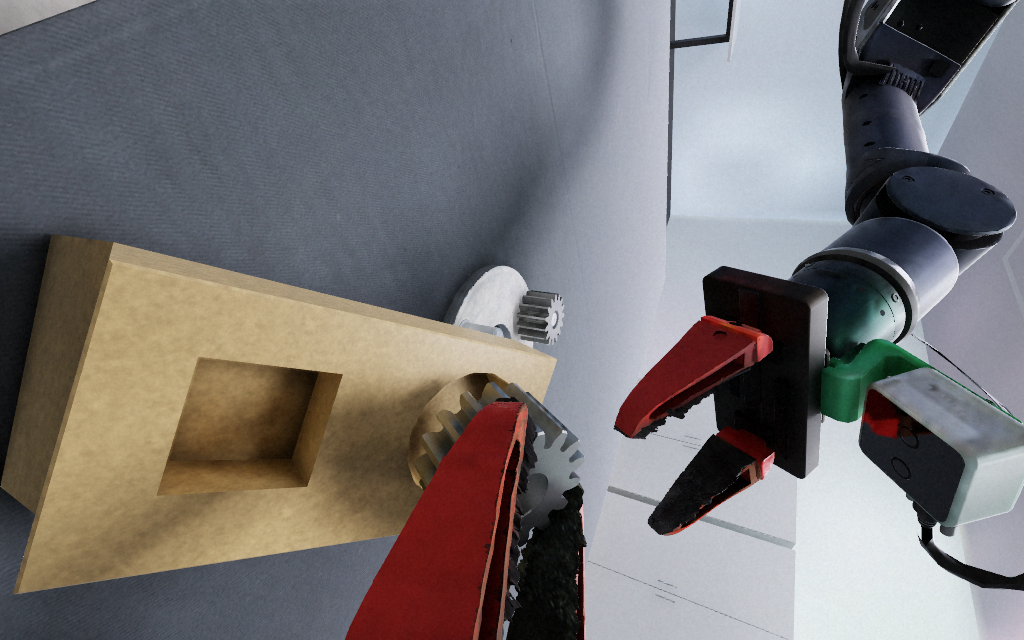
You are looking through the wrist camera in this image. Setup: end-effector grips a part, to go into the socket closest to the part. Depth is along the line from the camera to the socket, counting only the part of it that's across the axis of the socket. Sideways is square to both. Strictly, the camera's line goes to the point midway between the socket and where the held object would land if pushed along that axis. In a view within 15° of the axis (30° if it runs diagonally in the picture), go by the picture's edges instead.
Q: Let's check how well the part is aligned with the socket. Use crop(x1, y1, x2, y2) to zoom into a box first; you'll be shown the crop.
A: crop(300, 290, 570, 560)
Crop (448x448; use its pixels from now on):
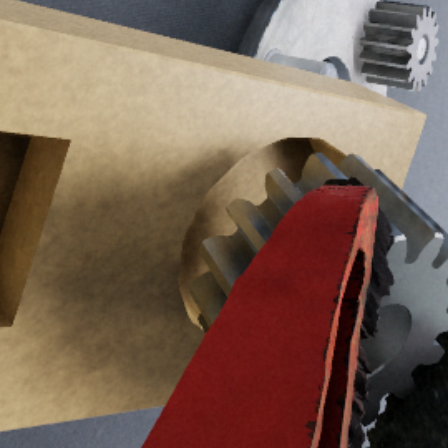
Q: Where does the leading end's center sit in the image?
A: [297, 248]
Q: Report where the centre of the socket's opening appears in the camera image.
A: [278, 240]
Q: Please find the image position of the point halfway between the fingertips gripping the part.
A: [383, 263]
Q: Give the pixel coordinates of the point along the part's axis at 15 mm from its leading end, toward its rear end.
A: [340, 302]
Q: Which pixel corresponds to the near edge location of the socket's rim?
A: [211, 188]
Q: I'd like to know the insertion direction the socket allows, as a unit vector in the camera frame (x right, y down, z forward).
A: [-0.64, -0.25, 0.73]
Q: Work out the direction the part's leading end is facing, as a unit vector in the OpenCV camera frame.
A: [-0.54, -0.42, 0.73]
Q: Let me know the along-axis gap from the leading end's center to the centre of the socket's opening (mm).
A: 9.3
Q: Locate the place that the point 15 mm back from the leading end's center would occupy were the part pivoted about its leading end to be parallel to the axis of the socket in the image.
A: [348, 288]
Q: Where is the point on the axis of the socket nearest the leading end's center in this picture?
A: [306, 261]
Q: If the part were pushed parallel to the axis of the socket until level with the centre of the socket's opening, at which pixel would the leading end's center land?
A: [269, 227]
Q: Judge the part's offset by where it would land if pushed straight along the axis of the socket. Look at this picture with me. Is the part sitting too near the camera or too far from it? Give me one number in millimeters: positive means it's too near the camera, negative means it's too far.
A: +4.1 mm
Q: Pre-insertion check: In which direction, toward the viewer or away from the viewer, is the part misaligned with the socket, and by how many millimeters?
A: Toward the viewer, 4.1 mm
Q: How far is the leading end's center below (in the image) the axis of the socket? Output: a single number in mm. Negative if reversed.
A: -0.8
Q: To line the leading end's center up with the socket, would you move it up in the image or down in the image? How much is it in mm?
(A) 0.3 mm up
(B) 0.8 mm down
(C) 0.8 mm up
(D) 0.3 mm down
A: B
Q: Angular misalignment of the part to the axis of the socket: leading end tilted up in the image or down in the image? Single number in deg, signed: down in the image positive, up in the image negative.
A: -11
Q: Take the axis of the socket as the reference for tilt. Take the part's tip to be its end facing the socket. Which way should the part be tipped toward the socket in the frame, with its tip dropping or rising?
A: dropping
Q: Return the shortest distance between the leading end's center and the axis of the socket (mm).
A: 4.2
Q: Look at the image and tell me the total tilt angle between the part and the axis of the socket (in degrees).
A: 11
